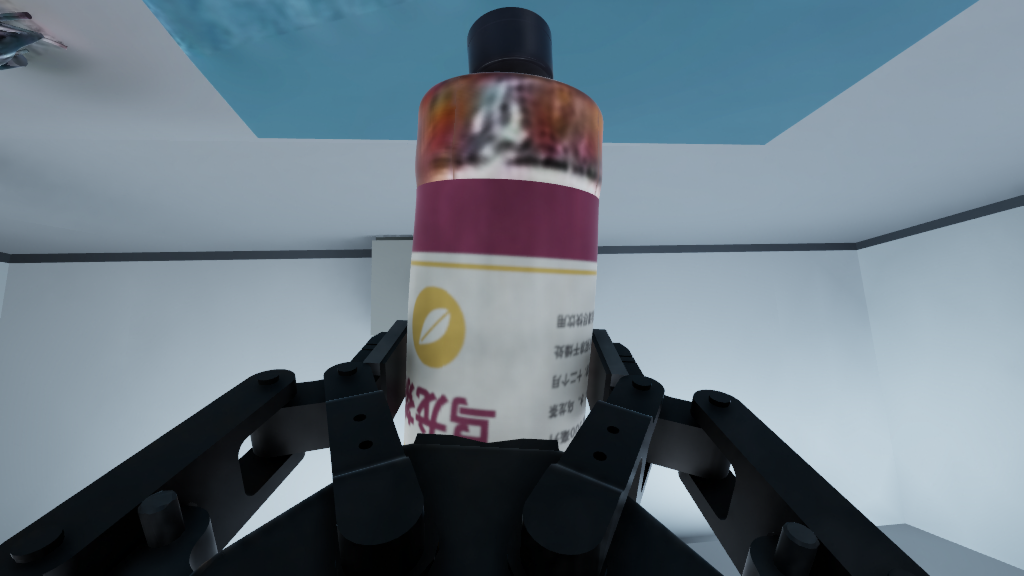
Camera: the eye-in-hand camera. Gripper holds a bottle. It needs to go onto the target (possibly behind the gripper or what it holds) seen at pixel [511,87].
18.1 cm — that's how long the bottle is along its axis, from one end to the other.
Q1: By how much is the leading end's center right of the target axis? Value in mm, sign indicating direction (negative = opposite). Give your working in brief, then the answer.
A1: Leading end at (511, 108), target at (511, 87)
Gap along the axis ≈ 10.1 mm
Pushed straight on, it lands at (510, 82)
Its miss has a component of 1.0 px left
Scale that way ≈ 2.8 px/mm
Offset = 1.0 / 2.8 = 0.4 mm
Final answer: -0.4
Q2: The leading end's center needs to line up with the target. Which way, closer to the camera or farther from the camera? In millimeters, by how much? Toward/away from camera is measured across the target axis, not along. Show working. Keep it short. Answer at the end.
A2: Leading end at (511, 108), target at (511, 87)
Gap along the axis ≈ 10.1 mm
Pushed straight on, it lands at (510, 82)
Its miss has a component of 5.6 px closer to the camera
Scale that way ≈ 1.84 px/mm
Offset = 5.6 / 1.84 = 3.0 mm
Final answer: farther, 3.0 mm
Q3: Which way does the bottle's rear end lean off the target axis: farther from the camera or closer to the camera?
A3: farther
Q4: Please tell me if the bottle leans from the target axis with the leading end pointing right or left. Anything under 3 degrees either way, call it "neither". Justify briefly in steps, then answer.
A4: Leading end at (511, 108)
50 mm back along its center line: (503, 251)
If it were straight, that would be at (517, 247)
The difference has a component of 14.7 px left
At about 2.91 px/mm, that's 14.7 / 2.91 = 5.1 mm
Its rear end leans asin(5.1 / 50) = 6° that way, so its leading end points right
Final answer: right
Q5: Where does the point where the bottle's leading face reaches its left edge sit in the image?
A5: (427, 104)
